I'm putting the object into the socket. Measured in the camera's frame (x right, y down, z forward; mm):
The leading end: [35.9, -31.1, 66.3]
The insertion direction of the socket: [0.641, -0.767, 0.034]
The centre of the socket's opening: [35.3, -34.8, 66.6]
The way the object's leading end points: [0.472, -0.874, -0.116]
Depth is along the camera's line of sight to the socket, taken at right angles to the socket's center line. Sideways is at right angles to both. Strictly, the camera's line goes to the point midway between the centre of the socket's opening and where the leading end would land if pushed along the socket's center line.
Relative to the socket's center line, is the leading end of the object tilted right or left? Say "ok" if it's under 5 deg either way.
Left

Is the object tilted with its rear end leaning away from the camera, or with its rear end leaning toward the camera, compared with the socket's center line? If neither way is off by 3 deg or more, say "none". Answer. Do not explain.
Away

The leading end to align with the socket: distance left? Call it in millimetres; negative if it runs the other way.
3
